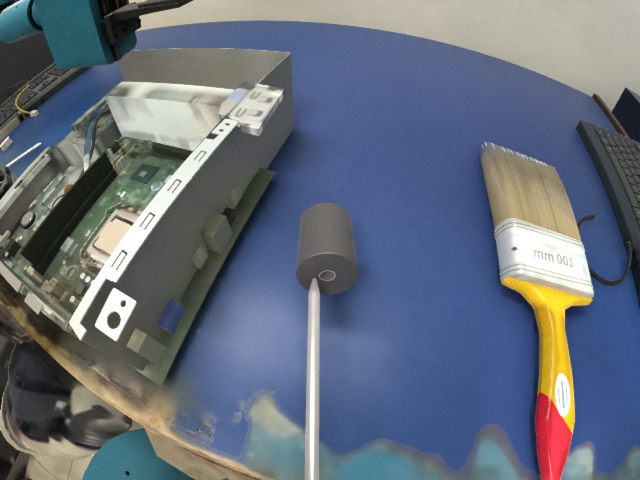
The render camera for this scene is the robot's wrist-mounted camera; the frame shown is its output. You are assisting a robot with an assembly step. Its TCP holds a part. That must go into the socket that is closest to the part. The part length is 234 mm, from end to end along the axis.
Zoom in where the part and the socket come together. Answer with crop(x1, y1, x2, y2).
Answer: crop(250, 230, 350, 330)
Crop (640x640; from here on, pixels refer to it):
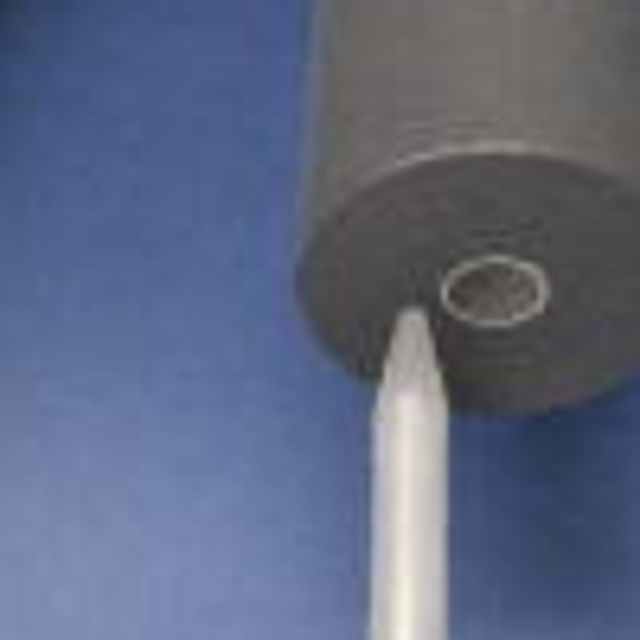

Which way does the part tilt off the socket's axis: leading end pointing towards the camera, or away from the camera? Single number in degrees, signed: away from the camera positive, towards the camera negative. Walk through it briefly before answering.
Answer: If it were straight, the part would be seen about 48° from end-on
It's seen about 53° from end-on
Its tail end leans 53 - 48 = 5° away from the camera, so its leading end points towards the camera
So: -5

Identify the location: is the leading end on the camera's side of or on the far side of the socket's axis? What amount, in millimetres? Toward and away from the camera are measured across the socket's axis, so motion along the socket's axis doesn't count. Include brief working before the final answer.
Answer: Leading end at (412, 312), socket at (494, 292)
Gap along the axis ≈ 2.9 mm
Pushed straight in, it lands at (413, 288)
Its miss has a component of 4.6 px towards the camera
Scale that way ≈ 7.45 px/mm
Offset = 4.6 / 7.45 = 0.6 mm
So: 0.6 mm to the camera's side

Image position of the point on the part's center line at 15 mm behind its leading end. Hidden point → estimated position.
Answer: (408, 453)

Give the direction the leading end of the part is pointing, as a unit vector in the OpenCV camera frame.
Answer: [0.01, -0.72, 0.69]

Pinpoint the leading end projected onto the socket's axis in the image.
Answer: (495, 316)
